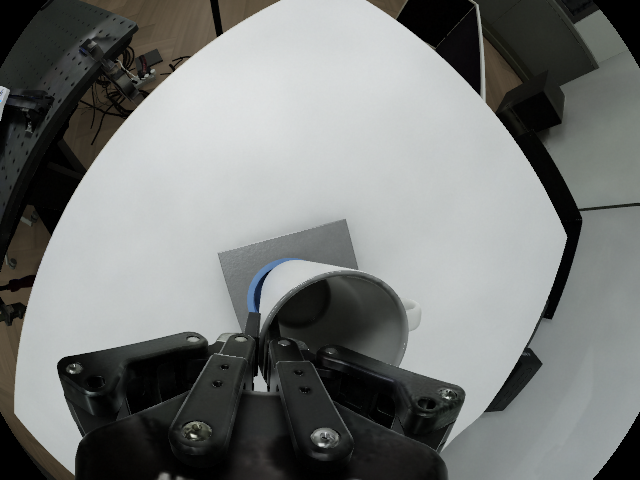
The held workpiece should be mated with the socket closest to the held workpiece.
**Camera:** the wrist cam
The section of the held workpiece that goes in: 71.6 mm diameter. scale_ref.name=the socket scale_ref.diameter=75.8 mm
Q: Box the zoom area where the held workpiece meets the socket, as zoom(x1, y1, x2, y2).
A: zoom(220, 220, 390, 390)
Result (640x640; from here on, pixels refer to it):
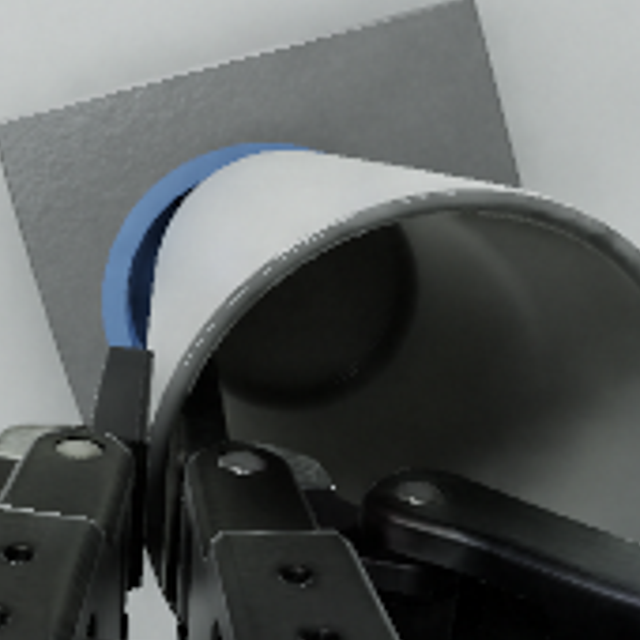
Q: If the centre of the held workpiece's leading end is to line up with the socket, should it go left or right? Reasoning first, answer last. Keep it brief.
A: Leading end at [288, 281], socket at [266, 306]
Gap along the axis ≈ 4.5 mm
Pushed straight in, it lands at [286, 277]
Its miss has a component of 20.2 px right
Scale that way ≈ 3.72 px/mm
Offset = 20.2 / 3.72 = 5.4 mm
Answer: Left
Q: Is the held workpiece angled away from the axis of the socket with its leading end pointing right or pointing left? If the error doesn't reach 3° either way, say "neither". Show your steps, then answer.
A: Leading end at [288, 281]
50 mm back along its center line: [328, 335]
If it were straight, that would be at [311, 327]
The difference has a component of 17.0 px right
At about 4.68 px/mm, that's 17.0 / 4.68 = 3.6 mm
Its rear end leans asin(3.6 / 50) = 4° that way, so its leading end points left
Answer: Left
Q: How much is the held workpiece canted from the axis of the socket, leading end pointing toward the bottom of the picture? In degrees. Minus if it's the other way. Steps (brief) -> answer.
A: Leading end at [288, 281]
50 mm back along its center line: [328, 335]
If it were straight, that would be at [311, 327]
The difference has a component of 8.7 px toward the bottom of the picture
At about 4.52 px/mm, that's 8.7 / 4.52 = 1.9 mm
Its rear end leans asin(1.9 / 50) = 2° that way, so its leading end points toward the top of the picture
Answer: -2
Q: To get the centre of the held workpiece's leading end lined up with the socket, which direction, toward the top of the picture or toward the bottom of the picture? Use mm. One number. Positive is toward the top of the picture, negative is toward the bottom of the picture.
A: -7.7
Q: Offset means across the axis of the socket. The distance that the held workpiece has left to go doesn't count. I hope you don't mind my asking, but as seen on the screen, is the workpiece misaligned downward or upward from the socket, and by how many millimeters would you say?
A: Upward, 7.7 mm
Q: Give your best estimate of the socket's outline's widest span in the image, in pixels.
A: 280
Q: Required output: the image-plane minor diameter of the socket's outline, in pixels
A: 269
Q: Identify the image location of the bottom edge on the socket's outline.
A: [269, 437]
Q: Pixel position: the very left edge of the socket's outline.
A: [125, 307]
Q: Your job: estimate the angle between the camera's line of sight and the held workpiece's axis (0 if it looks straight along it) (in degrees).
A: 17
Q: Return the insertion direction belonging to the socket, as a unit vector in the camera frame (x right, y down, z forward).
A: [-0.19, 0.02, 0.98]
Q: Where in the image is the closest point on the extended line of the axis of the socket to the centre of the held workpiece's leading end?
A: [268, 310]
